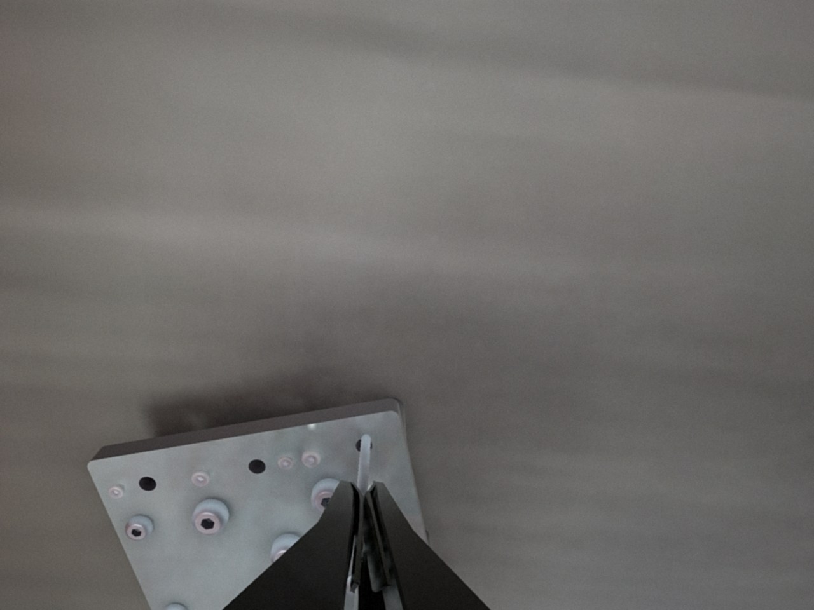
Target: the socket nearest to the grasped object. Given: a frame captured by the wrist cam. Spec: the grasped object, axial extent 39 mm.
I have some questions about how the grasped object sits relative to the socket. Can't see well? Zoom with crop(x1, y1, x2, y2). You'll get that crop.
crop(300, 390, 420, 510)
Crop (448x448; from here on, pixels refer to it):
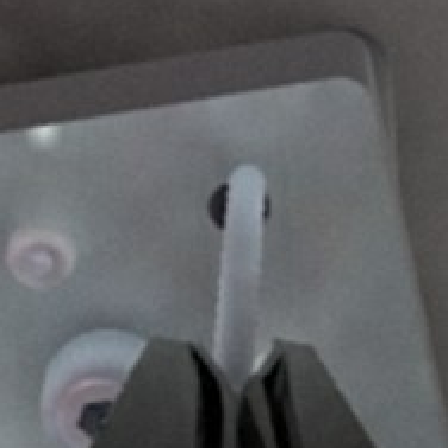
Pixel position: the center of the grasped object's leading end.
(247, 177)
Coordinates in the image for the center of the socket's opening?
(239, 207)
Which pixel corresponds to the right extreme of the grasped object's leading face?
(265, 178)
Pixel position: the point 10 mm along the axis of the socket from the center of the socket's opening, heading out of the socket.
(235, 269)
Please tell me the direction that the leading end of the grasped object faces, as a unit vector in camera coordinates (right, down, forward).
[-0.03, -0.35, 0.94]
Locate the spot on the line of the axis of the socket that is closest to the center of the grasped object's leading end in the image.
(238, 221)
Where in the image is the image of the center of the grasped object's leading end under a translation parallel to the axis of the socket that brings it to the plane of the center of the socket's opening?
(247, 164)
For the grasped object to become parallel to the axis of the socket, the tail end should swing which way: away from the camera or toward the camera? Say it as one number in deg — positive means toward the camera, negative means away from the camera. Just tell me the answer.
1
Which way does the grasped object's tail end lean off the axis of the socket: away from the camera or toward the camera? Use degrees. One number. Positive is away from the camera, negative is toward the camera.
1
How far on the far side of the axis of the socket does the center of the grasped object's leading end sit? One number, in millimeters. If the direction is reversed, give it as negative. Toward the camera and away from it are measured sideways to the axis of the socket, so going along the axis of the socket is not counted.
-4.9
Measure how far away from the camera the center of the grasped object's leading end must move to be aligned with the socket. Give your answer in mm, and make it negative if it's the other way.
4.9
